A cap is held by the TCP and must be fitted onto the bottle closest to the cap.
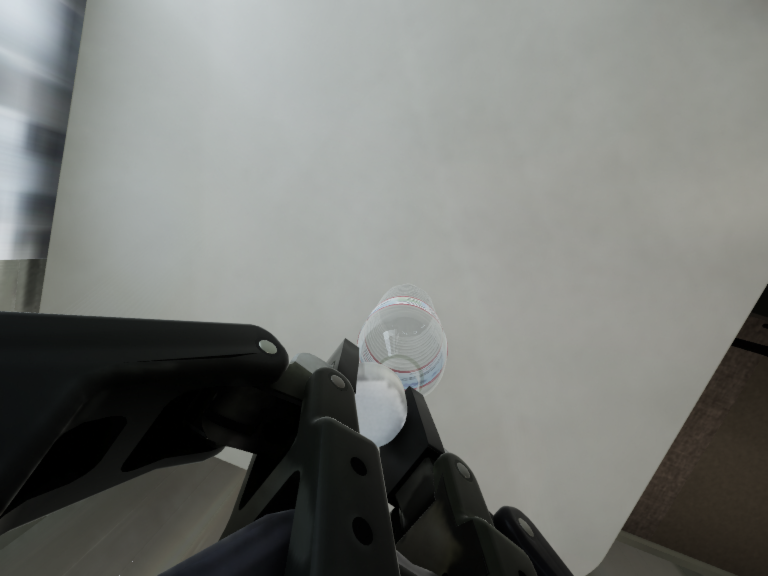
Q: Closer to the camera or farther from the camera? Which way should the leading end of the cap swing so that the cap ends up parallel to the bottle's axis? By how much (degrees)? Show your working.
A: If it were straight, the cap would be seen about 30° from end-on
It's seen about 29° from end-on
Its tail end leans 30 - 29 = 1° closer to the camera, so its leading end points farther from the camera
Final answer: Closer, 1°

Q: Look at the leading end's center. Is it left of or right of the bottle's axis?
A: Left

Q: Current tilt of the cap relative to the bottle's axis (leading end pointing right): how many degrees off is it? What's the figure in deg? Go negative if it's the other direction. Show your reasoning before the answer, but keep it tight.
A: Leading end at [367, 397]
10 mm back along its center line: [367, 412]
If it were straight, that would be at [362, 412]
The difference has a component of 4.5 px right
At about 2.89 px/mm, that's 4.5 / 2.89 = 1.6 mm
Its tail end leans asin(1.6 / 10) = 9° that way, so its leading end points left
Final answer: -9

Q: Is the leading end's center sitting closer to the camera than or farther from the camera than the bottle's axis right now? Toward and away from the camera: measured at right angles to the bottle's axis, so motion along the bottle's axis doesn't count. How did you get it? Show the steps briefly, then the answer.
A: Leading end at [367, 397], bottle at [397, 388]
Gap along the axis ≈ 37.1 mm
Pushed straight on, it lands at [379, 359]
Its miss has a component of 23.7 px closer to the camera
Scale that way ≈ 1.86 px/mm
Offset = 23.7 / 1.86 = 12.7 mm
Final answer: Closer
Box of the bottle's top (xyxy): [375, 367, 419, 408]
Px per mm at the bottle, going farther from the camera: 1.8
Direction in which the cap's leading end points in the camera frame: [-0.06, -0.14, 0.99]
